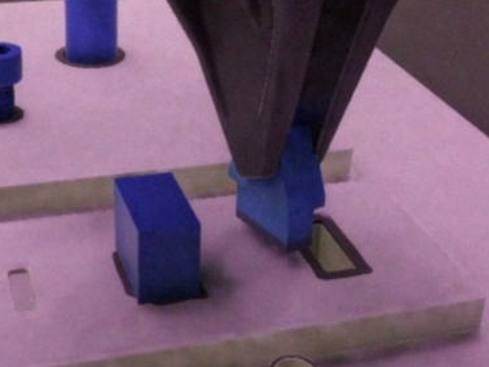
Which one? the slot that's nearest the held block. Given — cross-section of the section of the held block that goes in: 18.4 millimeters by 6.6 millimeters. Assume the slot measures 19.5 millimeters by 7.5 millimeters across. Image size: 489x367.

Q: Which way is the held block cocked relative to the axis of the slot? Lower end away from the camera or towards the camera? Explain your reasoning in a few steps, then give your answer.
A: If it were straight, the held block would be seen about 58° from end-on
It's seen about 60° from end-on
Its tail end leans 60 - 58 = 2° away from the camera, so its lower end points towards the camera
Answer: Towards

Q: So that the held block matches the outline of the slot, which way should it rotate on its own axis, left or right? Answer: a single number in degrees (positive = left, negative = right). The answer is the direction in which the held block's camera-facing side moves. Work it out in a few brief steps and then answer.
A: Across its lower end, its midline runs from (259, 234) to (284, 226)
Matched to the slot, that would run from (258, 232) to (286, 228)
So it's rolled about 16° right
Answer: 16

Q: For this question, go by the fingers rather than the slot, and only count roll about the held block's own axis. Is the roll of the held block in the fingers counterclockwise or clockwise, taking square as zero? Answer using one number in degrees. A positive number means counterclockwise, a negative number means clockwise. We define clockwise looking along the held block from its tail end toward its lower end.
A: 4

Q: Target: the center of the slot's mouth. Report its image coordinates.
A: (323, 244)

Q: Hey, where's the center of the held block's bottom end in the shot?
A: (272, 230)

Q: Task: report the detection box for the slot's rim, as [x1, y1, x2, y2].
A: [290, 219, 359, 272]

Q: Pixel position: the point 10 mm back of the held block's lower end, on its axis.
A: (275, 188)

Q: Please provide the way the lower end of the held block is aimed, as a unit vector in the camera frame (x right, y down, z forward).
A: [-0.02, 0.91, 0.41]

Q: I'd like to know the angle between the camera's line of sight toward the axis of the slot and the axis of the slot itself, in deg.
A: 58 degrees

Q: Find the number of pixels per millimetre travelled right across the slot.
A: 4.7

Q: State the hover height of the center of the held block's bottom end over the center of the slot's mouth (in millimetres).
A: 2.3 mm

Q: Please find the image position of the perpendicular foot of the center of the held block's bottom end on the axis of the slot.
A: (324, 235)

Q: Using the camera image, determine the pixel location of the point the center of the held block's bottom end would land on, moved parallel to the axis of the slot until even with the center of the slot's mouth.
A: (271, 239)

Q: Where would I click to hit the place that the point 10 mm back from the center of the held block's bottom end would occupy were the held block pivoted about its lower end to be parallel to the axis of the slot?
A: (275, 189)
